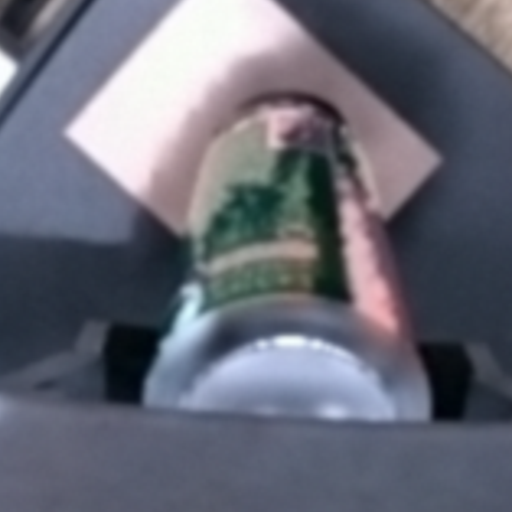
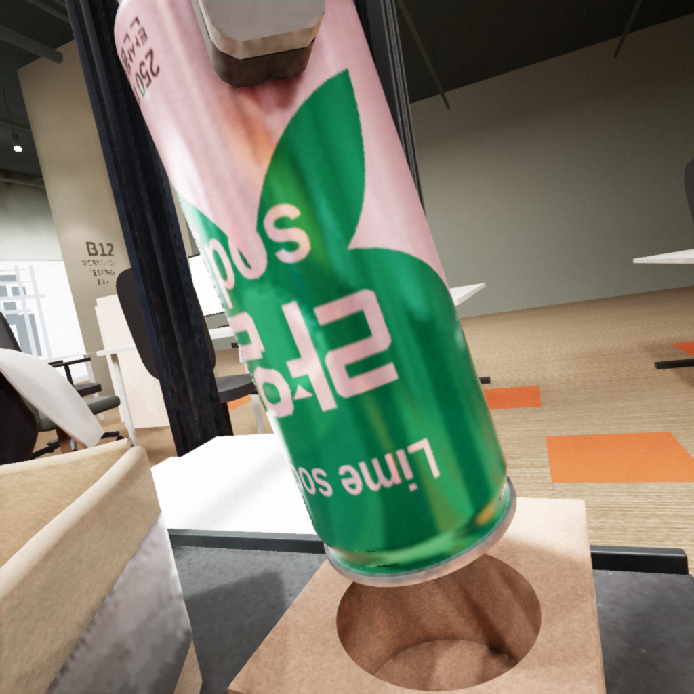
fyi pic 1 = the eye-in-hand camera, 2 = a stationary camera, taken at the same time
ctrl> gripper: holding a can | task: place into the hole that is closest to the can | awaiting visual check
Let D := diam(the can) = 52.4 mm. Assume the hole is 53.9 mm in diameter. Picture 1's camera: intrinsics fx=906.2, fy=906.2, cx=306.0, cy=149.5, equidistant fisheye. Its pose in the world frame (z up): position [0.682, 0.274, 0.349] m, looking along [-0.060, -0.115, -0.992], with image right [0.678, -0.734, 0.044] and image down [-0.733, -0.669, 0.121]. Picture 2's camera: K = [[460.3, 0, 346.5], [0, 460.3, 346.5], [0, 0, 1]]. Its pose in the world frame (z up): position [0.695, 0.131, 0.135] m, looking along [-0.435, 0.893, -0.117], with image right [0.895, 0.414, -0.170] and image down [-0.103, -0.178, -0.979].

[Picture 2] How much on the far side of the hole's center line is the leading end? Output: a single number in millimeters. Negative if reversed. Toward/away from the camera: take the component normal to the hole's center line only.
0.4
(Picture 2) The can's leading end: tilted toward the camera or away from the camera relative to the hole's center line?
away
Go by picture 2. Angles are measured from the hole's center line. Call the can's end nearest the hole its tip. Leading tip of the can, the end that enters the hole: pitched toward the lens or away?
Away
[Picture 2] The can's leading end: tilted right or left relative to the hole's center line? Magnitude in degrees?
right, 10°
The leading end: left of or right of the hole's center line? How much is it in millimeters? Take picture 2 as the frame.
left, 0.5 mm
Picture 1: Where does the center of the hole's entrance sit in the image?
(285, 170)
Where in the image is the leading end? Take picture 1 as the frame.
(285, 183)
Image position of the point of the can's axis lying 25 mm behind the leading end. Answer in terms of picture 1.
(285, 213)
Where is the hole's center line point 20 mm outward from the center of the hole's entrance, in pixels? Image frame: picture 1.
(286, 179)
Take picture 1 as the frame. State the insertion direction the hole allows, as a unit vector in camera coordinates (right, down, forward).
[-0.04, -0.12, 0.99]
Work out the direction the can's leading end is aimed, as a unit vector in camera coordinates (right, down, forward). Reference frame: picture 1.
[-0.02, -0.30, 0.95]
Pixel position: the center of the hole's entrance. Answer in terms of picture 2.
(434, 604)
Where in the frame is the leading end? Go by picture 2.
(417, 515)
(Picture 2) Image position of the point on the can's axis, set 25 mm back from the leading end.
(386, 431)
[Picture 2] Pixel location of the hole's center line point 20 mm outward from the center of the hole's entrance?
(423, 535)
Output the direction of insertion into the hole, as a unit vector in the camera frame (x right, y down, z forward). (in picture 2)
[0.17, 0.98, 0.12]
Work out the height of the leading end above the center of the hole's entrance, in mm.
25.4 mm
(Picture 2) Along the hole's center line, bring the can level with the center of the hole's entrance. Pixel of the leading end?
(432, 603)
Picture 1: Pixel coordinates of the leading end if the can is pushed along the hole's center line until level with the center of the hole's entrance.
(283, 171)
